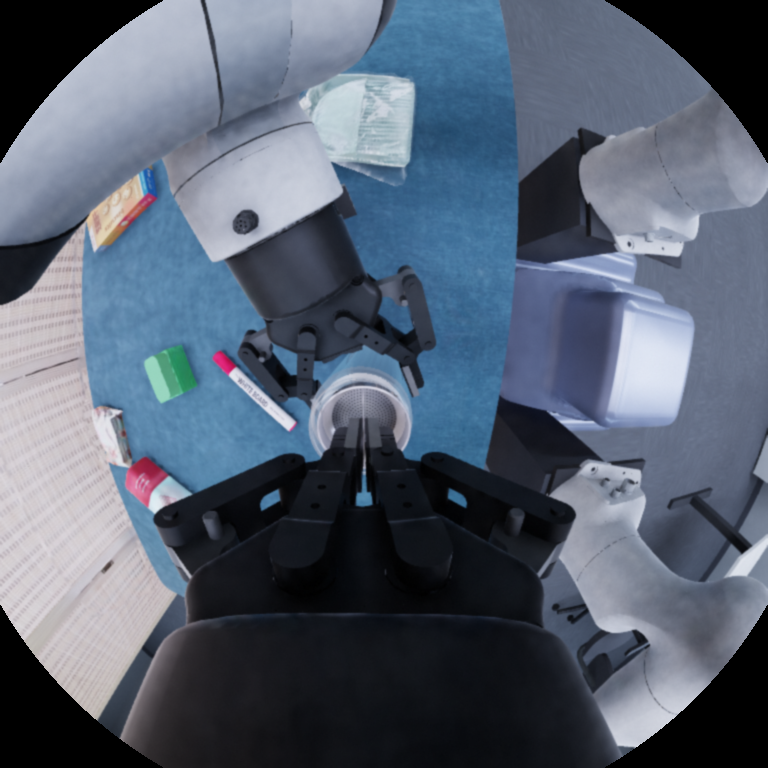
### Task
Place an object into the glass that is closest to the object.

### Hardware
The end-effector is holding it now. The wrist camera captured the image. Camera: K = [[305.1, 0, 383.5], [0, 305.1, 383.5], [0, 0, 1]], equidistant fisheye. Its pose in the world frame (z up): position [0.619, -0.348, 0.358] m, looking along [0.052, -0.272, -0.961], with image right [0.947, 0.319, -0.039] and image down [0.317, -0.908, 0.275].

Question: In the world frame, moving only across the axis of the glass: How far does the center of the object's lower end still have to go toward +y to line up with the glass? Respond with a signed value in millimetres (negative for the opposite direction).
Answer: -13.5
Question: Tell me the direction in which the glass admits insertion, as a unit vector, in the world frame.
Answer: [0.00, 0.00, -1.00]
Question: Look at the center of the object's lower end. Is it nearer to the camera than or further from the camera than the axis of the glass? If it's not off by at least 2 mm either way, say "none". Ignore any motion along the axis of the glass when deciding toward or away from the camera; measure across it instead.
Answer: Nearer
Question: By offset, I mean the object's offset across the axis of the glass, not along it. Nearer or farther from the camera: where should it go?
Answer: farther
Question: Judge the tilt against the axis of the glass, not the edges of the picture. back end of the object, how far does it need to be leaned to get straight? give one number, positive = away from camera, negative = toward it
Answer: -2.7°
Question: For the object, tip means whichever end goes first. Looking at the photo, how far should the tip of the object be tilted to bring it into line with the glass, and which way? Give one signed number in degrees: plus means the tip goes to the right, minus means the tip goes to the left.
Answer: 5.4°
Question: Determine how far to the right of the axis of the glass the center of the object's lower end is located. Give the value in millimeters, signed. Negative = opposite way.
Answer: 1.8
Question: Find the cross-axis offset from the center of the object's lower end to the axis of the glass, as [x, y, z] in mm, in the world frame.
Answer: [-1.1, -13.5, 0.0]
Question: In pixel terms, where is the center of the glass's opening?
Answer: (356, 433)
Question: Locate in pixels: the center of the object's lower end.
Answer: (364, 418)
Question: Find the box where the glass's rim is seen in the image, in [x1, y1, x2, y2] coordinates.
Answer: [313, 390, 402, 471]
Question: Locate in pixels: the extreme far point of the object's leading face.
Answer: (355, 448)
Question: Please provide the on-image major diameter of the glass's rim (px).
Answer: 90
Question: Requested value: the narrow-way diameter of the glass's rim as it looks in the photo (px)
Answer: 79
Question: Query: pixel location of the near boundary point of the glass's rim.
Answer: (368, 391)
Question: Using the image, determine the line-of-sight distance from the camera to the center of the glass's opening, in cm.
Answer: 18.8 cm
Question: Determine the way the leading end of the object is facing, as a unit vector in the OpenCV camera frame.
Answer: [-0.04, -0.34, 0.94]
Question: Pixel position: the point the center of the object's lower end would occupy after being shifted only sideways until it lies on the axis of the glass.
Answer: (355, 437)
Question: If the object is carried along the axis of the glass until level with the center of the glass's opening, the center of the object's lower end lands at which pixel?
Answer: (365, 414)
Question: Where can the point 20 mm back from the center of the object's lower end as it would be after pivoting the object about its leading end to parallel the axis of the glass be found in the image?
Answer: (360, 433)
